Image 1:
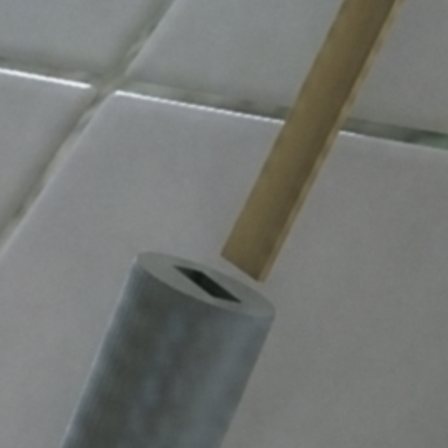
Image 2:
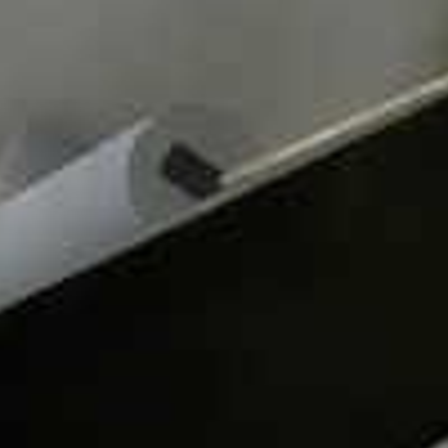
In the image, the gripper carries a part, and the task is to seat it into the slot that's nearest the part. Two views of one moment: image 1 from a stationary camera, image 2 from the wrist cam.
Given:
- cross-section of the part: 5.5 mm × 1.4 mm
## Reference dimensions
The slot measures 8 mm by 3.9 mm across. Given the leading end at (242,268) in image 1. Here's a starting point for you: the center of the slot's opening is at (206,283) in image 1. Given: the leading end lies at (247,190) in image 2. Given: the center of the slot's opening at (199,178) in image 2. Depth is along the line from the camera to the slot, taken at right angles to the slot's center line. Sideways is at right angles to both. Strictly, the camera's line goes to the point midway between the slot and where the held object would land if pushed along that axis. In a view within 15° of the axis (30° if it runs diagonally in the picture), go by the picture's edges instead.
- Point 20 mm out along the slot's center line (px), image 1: (283,94)
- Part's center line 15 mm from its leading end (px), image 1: (310,129)
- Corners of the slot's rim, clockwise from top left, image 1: (170,264), (201,271), (243,303), (212,297)
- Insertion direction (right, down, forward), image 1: [-0.39, 0.89, 0.23]
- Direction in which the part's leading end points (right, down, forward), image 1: [-0.45, 0.86, 0.24]
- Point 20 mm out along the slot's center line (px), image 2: (289,132)
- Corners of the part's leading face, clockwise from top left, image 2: (223,173), (273,193), (270,207), (220,187)
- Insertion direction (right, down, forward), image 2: [-0.56, 0.31, 0.77]
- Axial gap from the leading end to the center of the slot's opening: 0.3 cm
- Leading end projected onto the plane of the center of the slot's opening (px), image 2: (232,197)
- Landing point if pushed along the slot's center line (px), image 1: (229,299)
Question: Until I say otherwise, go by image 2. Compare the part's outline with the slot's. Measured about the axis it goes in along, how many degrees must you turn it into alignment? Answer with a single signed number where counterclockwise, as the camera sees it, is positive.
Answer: -14.0 degrees
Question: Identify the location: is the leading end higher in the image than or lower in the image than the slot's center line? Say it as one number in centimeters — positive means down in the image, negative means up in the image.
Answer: +0.3
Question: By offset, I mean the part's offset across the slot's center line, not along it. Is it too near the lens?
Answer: No
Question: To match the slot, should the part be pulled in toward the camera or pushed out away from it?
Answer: Pulled in
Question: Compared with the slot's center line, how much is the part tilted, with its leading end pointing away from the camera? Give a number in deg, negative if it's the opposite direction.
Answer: -3.6
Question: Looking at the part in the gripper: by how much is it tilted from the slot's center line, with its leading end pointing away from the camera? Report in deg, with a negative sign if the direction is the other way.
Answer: -3.6
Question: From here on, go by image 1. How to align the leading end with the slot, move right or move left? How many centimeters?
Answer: 0.3 cm left
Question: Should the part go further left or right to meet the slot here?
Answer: left
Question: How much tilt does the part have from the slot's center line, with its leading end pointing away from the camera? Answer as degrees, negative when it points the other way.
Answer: +1.1
